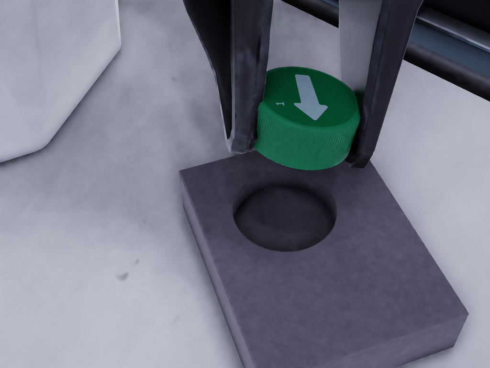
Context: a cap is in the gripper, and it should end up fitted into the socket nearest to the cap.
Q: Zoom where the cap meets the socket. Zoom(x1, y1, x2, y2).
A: zoom(170, 78, 460, 368)
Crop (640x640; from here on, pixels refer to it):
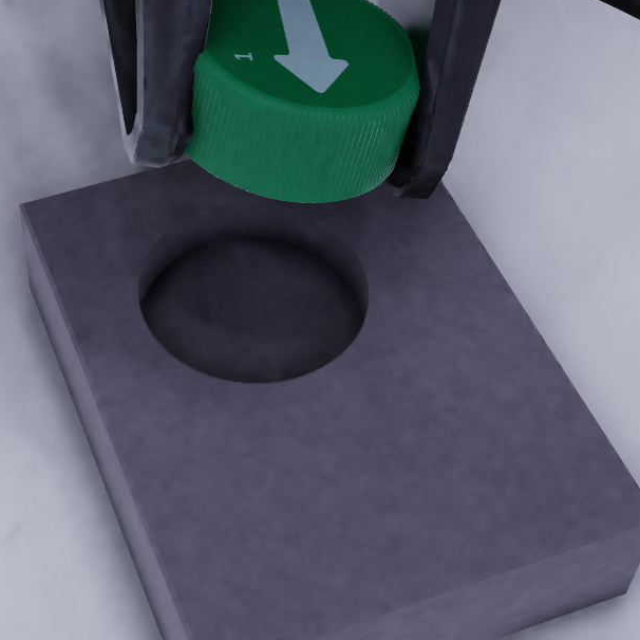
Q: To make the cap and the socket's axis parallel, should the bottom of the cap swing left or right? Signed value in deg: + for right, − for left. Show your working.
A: Bottom at [281, 123]
10 mm back along its center line: [300, 57]
If it were straight, that would be at [285, 62]
The difference has a component of 14.5 px right
At about 8.46 px/mm, that's 14.5 / 8.46 = 1.7 mm
Its top leans asin(1.7 / 10) = 10° that way, so its bottom points left
Final answer: 10
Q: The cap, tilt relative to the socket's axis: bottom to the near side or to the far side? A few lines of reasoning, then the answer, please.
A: If it were straight, the cap would be seen about 45° from end-on
It's seen about 54° from end-on
Its top leans 54 - 45 = 9° to the far side, so its bottom points to the near side
Final answer: near side
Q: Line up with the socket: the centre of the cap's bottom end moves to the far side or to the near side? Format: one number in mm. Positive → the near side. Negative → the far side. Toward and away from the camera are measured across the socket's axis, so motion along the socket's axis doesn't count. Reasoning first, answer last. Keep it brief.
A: Bottom at [281, 123], socket at [253, 288]
Gap along the axis ≈ 29.3 mm
Pushed straight in, it lands at [271, 273]
Its miss has a component of 15.5 px to the far side
Scale that way ≈ 5.66 px/mm
Offset = 15.5 / 5.66 = 2.7 mm
Final answer: 2.7
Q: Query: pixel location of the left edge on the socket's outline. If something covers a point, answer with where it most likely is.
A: [138, 281]
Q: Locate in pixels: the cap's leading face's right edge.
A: [399, 145]
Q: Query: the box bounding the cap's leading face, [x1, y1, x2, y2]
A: [161, 50, 398, 204]
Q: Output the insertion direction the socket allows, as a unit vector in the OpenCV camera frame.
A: [0.01, 0.65, 0.76]
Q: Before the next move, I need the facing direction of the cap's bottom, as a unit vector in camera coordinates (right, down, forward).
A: [-0.17, 0.73, 0.66]
